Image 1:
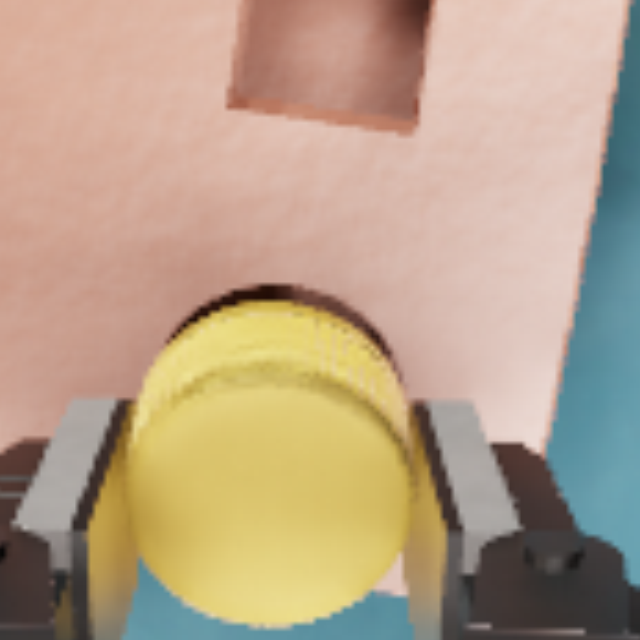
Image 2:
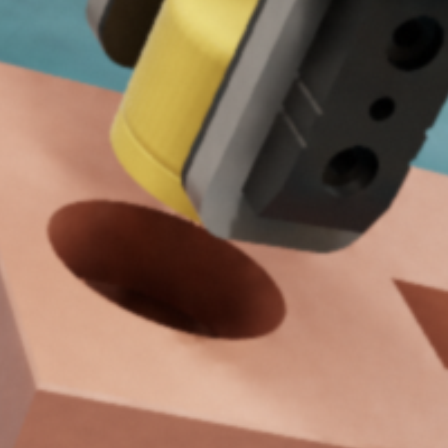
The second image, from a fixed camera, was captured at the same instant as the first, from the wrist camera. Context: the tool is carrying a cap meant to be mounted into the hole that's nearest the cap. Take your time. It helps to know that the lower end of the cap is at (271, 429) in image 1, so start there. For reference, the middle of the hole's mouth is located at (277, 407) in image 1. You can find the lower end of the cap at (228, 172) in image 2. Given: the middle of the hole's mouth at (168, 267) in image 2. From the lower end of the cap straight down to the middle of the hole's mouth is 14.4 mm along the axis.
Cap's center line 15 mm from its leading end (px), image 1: (270, 484)
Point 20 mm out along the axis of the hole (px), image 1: (263, 468)
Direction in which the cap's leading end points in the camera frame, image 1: [0.04, -0.21, 0.98]
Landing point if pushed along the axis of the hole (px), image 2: (186, 271)
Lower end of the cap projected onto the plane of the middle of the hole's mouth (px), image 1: (280, 388)

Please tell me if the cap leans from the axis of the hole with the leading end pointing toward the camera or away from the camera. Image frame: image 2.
Away

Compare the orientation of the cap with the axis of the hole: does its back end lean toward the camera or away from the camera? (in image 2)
Toward

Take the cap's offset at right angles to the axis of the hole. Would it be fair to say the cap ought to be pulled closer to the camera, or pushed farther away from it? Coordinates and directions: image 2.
pulled

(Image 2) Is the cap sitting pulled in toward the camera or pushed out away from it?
Pushed out away from the camera, 1 mm.
